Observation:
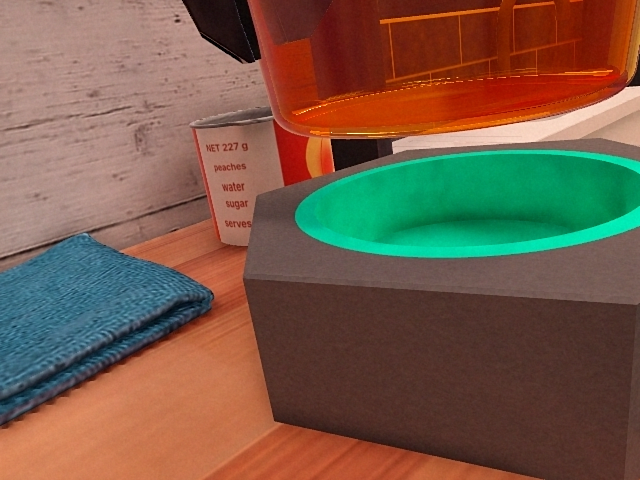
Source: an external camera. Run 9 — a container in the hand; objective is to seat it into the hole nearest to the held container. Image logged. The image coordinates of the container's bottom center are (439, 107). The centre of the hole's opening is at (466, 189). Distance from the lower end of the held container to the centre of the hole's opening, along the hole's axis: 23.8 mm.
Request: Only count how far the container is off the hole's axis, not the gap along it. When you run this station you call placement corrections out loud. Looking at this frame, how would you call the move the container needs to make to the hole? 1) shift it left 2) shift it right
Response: 2
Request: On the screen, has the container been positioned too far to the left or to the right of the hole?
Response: It has been positioned too far to the left.
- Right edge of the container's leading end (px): (618, 86)
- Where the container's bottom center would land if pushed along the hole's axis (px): (446, 202)
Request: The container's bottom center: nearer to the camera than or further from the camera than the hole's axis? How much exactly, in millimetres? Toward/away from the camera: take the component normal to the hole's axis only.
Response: 10.9 mm nearer
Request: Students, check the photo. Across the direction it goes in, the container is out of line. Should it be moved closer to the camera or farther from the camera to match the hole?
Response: Farther
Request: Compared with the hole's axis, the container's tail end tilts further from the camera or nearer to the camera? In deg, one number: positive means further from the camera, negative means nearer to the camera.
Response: -0.7
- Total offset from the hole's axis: 12.2 mm
